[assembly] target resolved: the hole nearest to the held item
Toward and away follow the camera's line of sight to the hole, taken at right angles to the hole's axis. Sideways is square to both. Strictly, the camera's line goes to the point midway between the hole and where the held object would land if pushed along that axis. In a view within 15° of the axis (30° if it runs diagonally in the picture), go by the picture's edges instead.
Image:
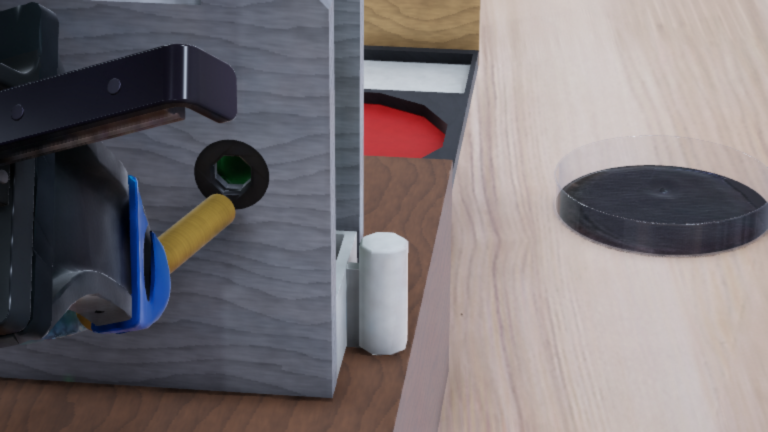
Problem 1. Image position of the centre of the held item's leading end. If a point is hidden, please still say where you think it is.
[221, 208]
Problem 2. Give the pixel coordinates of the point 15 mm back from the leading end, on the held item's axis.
[191, 233]
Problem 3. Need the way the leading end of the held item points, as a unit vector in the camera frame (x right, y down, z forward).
[0.38, -0.37, 0.84]
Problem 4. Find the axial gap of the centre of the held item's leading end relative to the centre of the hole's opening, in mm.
9
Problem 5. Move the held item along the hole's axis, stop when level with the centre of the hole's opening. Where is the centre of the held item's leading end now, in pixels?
[229, 192]
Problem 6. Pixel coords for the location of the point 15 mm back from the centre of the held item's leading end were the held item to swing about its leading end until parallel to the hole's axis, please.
[207, 236]
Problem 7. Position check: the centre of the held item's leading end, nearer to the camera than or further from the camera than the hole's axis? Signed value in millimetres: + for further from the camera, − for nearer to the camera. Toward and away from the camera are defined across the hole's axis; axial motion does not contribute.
5
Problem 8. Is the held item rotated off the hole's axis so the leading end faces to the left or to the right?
Right
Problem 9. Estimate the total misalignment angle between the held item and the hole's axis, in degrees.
15
